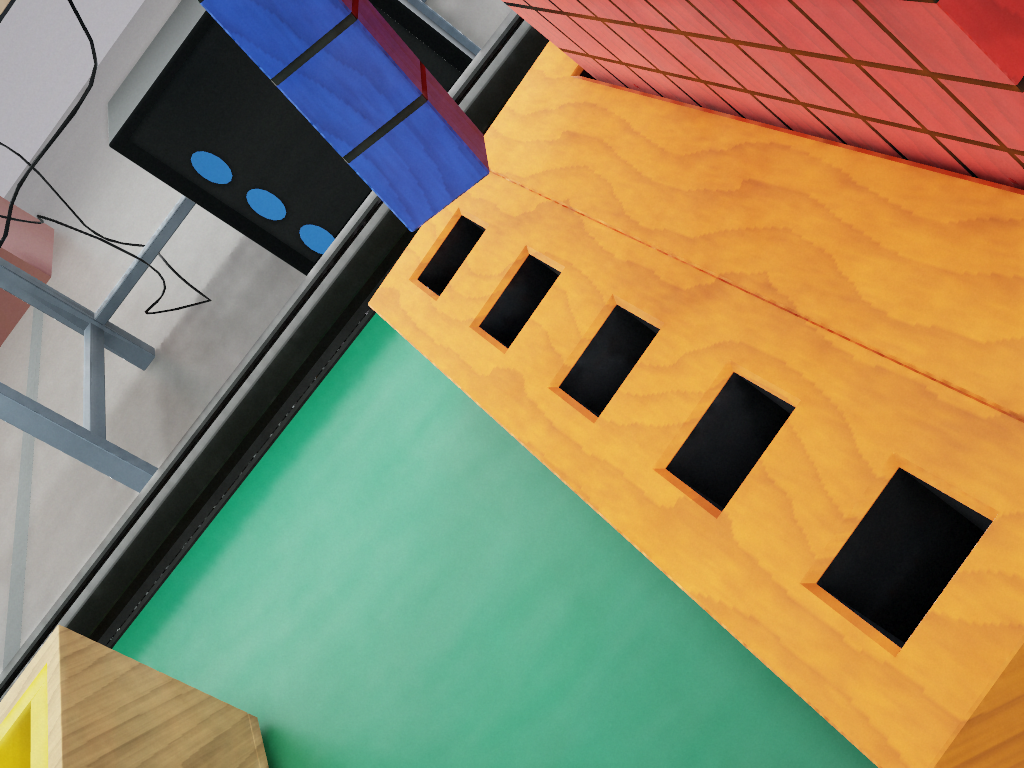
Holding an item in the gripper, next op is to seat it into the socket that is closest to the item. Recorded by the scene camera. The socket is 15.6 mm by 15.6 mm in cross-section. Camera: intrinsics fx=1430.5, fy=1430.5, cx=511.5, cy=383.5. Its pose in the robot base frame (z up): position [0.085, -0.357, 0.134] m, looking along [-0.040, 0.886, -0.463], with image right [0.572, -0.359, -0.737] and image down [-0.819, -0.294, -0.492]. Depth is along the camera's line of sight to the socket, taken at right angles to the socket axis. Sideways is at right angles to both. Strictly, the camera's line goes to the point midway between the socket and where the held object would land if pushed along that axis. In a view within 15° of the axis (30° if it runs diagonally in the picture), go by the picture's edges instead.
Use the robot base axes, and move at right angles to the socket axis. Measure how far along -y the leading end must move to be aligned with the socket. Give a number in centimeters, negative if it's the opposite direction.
0.7
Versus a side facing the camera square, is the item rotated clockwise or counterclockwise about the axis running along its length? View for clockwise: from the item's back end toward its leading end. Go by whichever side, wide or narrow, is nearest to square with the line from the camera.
clockwise
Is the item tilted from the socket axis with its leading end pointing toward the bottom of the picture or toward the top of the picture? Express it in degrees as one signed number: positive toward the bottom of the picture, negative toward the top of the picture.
11
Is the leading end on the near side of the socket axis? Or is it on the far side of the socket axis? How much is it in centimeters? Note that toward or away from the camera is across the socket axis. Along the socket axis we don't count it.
0.7 cm to the far side
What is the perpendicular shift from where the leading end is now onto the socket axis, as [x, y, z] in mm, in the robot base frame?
[-7.4, -7.1, 0.0]
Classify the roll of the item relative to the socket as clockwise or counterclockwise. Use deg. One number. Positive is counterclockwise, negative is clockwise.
-21
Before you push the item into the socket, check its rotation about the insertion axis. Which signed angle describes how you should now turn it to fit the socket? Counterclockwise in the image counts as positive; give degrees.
+21°
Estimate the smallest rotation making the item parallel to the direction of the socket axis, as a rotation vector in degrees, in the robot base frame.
[1, -12, 0]
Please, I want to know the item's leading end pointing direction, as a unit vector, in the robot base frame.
[-0.20, -0.01, -0.98]
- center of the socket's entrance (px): (603, 356)
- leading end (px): (449, 183)
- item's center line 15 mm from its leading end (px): (379, 105)
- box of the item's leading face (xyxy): [410, 135, 491, 233]
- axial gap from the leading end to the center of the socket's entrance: 3.3 cm
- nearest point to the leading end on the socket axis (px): (435, 236)
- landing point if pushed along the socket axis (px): (612, 303)
